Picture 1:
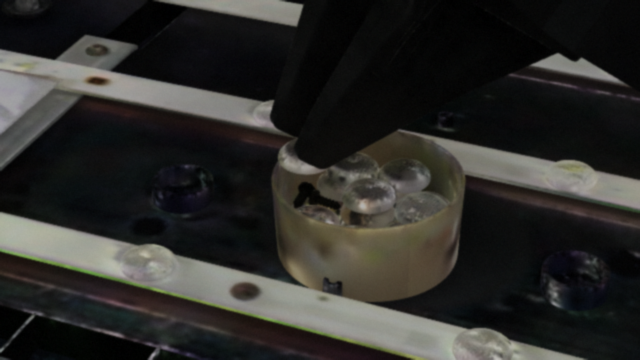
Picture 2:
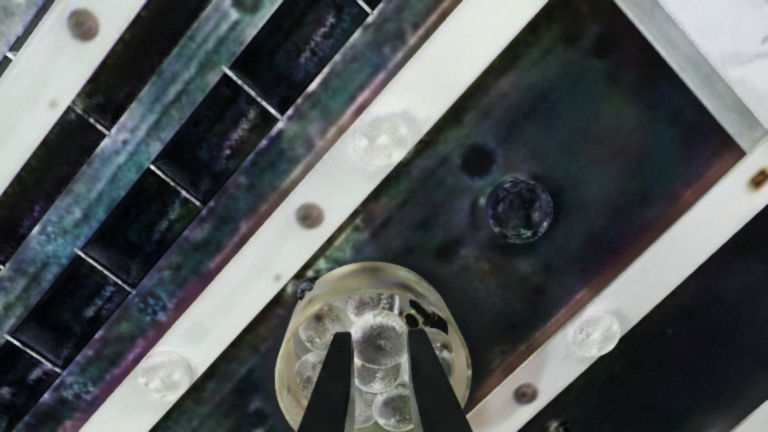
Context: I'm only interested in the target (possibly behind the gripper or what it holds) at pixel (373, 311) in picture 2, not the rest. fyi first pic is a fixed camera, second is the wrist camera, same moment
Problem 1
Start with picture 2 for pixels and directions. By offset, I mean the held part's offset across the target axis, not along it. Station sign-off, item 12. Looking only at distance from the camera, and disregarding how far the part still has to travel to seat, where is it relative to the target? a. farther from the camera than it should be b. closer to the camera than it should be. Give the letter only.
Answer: b

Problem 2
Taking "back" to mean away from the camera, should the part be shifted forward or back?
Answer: back

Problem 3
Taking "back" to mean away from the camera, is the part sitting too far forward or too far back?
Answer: too far forward

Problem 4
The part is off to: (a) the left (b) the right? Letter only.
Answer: b

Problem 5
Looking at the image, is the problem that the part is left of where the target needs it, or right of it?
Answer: It's right of it.

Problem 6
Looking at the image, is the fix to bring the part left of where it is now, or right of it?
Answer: The fix is to bring it left.
